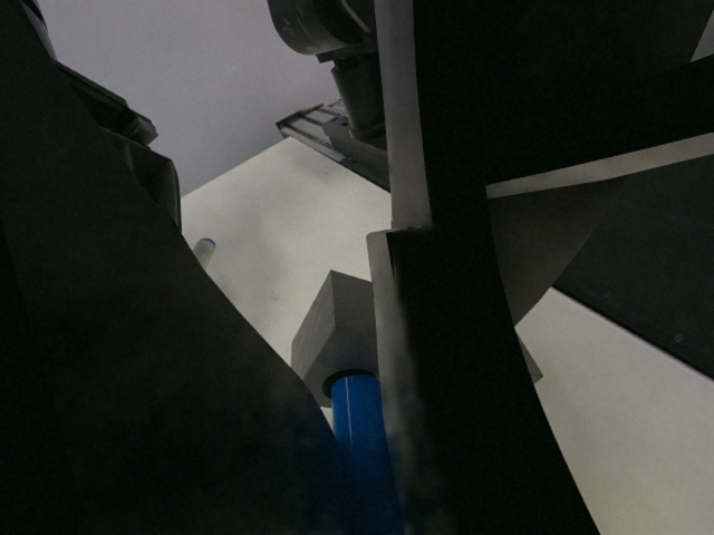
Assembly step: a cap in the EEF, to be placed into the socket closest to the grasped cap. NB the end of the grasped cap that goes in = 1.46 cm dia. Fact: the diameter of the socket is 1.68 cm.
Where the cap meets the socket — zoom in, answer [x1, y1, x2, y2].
[210, 290, 450, 530]
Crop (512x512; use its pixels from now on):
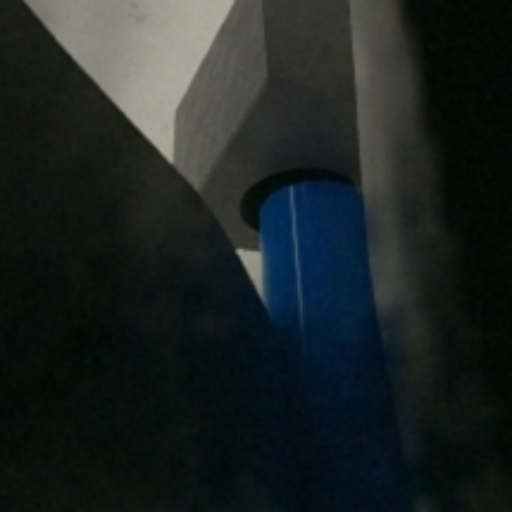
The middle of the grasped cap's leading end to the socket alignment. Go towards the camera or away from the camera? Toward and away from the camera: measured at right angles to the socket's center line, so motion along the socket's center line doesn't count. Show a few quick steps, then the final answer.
Leading end at [312, 207], socket at [300, 204]
Gap along the axis ≈ 2.4 mm
Pushed straight in, it lands at [310, 191]
Its miss has a component of 11.8 px towards the camera
Scale that way ≈ 4.21 px/mm
Offset = 11.8 / 4.21 = 2.8 mm
Answer: away
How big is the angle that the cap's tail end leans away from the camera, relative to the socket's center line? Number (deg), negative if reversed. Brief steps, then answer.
Leading end at [312, 207]
30 mm back along its center line: [335, 477]
If it were straight, that would be at [344, 470]
The difference has a component of 5.9 px away from the camera
At about 3.33 px/mm, that's 5.9 / 3.33 = 1.8 mm
Its tail end leans asin(1.8 / 30) = 3° that way, so its leading end points towards the camera
Answer: 3
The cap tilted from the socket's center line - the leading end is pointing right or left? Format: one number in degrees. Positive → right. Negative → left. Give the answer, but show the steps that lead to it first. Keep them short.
Leading end at [312, 207]
30 mm back along its center line: [335, 477]
If it were straight, that would be at [344, 470]
The difference has a component of 9.8 px left
At about 9.88 px/mm, that's 9.8 / 9.88 = 1.0 mm
Its tail end leans asin(1.0 / 30) = 2° that way, so its leading end points right
Answer: 2
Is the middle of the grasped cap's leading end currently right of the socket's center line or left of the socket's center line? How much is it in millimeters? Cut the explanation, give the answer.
right, 1.6 mm
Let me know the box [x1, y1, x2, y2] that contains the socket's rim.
[239, 167, 361, 238]
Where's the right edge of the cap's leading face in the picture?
[365, 202]
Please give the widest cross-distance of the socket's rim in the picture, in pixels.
122 px
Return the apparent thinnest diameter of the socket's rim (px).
69 px
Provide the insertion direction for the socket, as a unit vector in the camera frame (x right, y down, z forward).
[-0.11, -0.61, 0.78]
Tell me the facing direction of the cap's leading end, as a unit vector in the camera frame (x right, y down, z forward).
[-0.08, -0.66, 0.74]
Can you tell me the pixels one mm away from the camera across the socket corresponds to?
4.1
